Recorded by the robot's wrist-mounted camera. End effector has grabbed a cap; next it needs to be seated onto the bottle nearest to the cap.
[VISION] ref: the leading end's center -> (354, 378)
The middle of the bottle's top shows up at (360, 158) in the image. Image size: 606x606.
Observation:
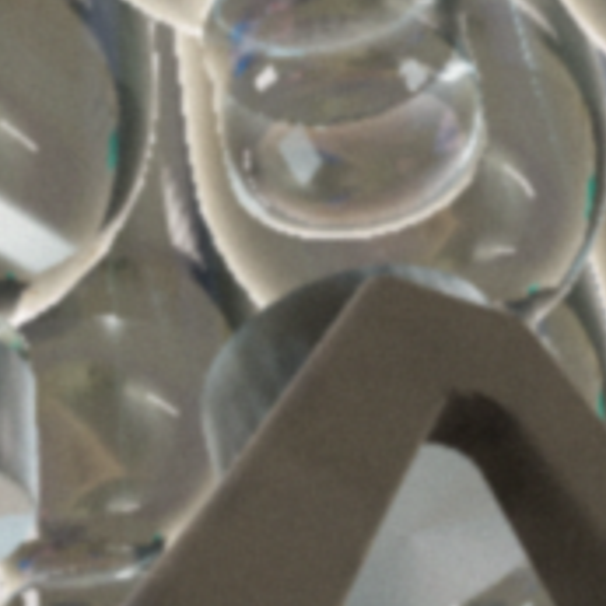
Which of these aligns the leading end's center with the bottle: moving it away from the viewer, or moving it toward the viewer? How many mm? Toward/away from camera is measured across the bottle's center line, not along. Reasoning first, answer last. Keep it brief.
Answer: Leading end at (354, 378), bottle at (360, 158)
Gap along the axis ≈ 17.5 mm
Pushed straight on, it lands at (326, 226)
Its miss has a component of 60.8 px away from the viewer
Scale that way ≈ 6.59 px/mm
Offset = 60.8 / 6.59 = 9.2 mm
Answer: toward, 9.2 mm

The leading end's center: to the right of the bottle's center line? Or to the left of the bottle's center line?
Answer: left

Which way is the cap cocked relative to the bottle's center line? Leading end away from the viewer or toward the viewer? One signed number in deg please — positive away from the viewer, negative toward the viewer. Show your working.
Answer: Leading end at (354, 378)
10 mm back along its center line: (385, 465)
If it were straight, that would be at (372, 476)
The difference has a component of 6.9 px toward the viewer
At about 5.88 px/mm, that's 6.9 / 5.88 = 1.2 mm
Its rear end leans asin(1.2 / 10) = 7° that way, so its leading end points away from the viewer
Answer: 7

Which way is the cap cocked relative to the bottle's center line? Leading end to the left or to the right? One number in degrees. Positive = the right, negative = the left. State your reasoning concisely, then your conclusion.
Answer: Leading end at (354, 378)
10 mm back along its center line: (385, 465)
If it were straight, that would be at (372, 476)
The difference has a component of 14.4 px to the right
At about 11.71 px/mm, that's 14.4 / 11.71 = 1.2 mm
Its rear end leans asin(1.2 / 10) = 7° that way, so its leading end points to the left
Answer: -7

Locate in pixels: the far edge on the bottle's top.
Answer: (374, 237)

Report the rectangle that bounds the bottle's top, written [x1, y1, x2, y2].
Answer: [229, 66, 489, 240]

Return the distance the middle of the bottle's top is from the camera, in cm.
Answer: 15.6 cm

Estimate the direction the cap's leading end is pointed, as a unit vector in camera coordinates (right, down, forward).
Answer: [-0.30, -0.60, 0.74]

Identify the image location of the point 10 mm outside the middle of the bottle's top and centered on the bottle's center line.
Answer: (377, 242)

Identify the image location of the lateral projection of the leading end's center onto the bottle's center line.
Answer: (391, 310)

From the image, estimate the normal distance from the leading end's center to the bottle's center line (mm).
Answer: 10.2 mm
